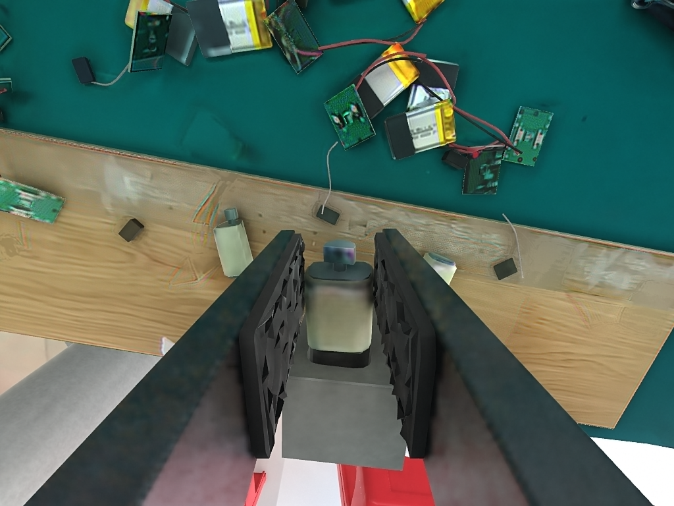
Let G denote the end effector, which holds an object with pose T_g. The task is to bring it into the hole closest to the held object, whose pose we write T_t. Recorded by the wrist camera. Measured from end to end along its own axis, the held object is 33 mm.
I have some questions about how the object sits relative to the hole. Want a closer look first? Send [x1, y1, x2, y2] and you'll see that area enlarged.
[220, 190, 450, 420]
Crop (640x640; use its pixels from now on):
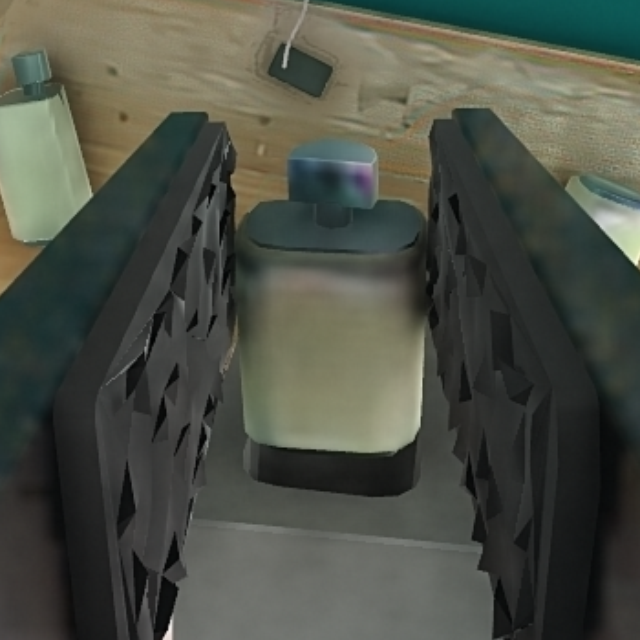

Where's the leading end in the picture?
(333, 424)

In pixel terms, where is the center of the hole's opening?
(334, 454)

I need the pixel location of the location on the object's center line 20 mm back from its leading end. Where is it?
(332, 273)

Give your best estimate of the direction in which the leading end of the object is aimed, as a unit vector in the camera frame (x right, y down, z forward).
[0.01, 0.92, 0.40]

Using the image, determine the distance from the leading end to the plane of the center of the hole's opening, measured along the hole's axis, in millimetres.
5.5

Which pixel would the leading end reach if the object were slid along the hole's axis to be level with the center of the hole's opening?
(330, 464)

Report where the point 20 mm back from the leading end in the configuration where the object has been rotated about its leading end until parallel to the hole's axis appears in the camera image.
(344, 265)

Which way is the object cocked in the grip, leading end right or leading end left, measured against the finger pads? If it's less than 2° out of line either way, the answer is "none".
none

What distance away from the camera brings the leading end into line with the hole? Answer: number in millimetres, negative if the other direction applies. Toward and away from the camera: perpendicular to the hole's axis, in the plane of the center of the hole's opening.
2.1

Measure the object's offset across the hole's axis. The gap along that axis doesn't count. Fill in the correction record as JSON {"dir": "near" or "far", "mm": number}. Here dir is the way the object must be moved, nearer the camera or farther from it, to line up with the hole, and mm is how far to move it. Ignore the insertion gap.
{"dir": "far", "mm": 2.1}

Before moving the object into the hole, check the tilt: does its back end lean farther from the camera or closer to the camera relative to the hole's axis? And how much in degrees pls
5.9° closer

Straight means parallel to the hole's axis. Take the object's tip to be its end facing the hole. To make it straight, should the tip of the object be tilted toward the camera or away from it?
The tip should be tilted 5.9° toward the camera.

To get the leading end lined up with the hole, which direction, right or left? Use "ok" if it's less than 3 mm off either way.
ok
